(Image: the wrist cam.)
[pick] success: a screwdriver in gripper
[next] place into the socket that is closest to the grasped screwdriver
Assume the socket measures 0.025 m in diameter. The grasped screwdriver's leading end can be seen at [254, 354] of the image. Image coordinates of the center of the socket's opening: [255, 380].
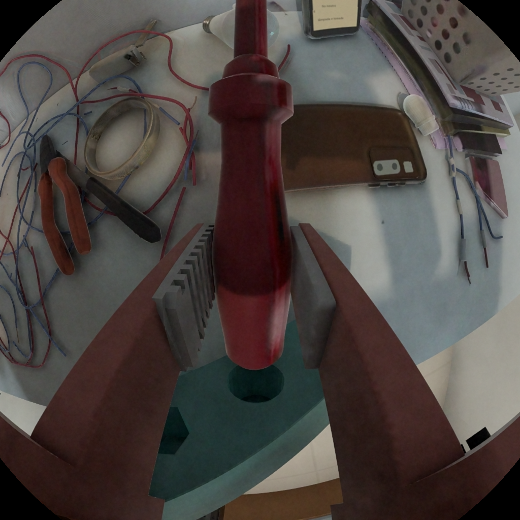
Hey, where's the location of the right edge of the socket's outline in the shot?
[284, 379]
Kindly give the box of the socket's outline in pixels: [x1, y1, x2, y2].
[226, 360, 284, 402]
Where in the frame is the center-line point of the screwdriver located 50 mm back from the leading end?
[252, 233]
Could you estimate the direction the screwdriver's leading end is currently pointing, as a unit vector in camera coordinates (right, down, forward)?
[0.00, 0.91, 0.41]
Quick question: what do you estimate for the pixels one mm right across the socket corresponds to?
2.3
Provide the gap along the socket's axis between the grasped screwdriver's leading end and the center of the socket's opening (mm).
14.5 mm
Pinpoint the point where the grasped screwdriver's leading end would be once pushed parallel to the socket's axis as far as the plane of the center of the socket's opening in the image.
[254, 377]
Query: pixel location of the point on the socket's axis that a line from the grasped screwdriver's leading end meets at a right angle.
[255, 357]
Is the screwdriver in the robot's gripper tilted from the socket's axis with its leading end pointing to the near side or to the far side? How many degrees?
Far side, 5.2 deg
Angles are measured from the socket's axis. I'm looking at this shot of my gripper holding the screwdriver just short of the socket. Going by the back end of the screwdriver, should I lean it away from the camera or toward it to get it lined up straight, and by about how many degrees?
Away from the camera, 5.2°
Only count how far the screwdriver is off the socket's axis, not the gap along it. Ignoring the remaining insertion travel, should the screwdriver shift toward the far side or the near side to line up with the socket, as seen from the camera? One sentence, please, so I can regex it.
It should shift toward the near side.
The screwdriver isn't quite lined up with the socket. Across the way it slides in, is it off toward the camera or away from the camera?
away
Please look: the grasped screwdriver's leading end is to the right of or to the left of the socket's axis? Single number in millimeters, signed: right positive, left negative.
-0.4
